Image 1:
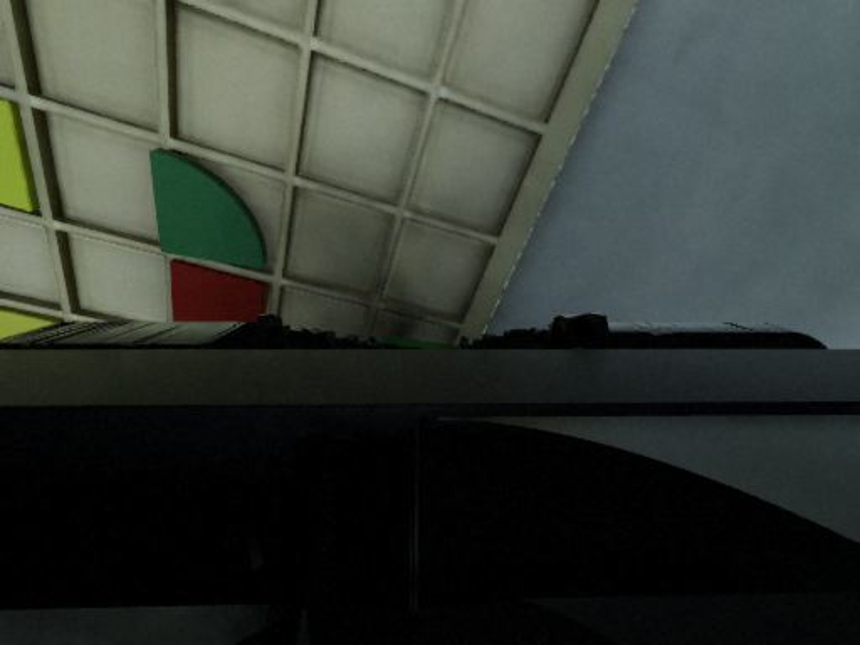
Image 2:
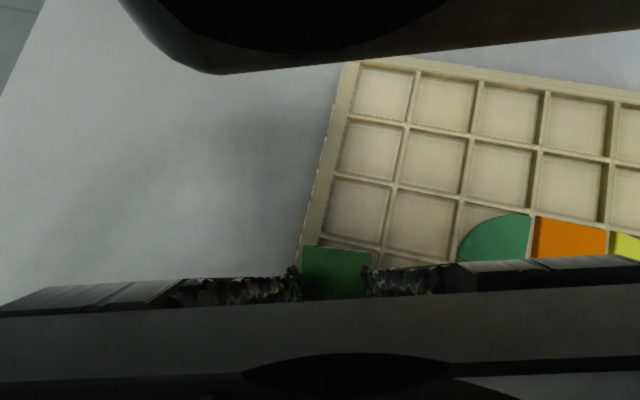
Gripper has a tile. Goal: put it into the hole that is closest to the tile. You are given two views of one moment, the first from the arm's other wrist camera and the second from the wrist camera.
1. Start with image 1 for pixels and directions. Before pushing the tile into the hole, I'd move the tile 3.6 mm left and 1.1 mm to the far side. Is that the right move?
No. Twist the tile 6.5° clockwise, as seen from its tail end. Then make that move, and push it straight in.
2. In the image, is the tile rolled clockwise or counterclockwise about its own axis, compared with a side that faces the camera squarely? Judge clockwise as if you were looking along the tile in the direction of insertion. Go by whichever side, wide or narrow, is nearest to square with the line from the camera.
clockwise
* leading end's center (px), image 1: (418, 375)
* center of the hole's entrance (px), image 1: (408, 353)
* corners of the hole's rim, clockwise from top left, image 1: (377, 308), (460, 330), (434, 392), (359, 375)
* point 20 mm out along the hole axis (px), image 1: (406, 393)
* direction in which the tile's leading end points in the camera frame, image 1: [-0.03, -0.50, 0.87]
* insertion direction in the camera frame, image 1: [-0.03, -0.50, 0.86]
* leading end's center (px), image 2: (333, 281)
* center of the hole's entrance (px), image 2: (341, 274)
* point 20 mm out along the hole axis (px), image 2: (342, 281)
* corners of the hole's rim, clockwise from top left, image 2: (318, 236), (379, 250), (366, 314), (303, 298)
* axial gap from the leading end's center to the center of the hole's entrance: 13.1 mm
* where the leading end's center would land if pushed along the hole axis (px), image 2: (333, 277)
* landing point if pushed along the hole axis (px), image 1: (418, 351)
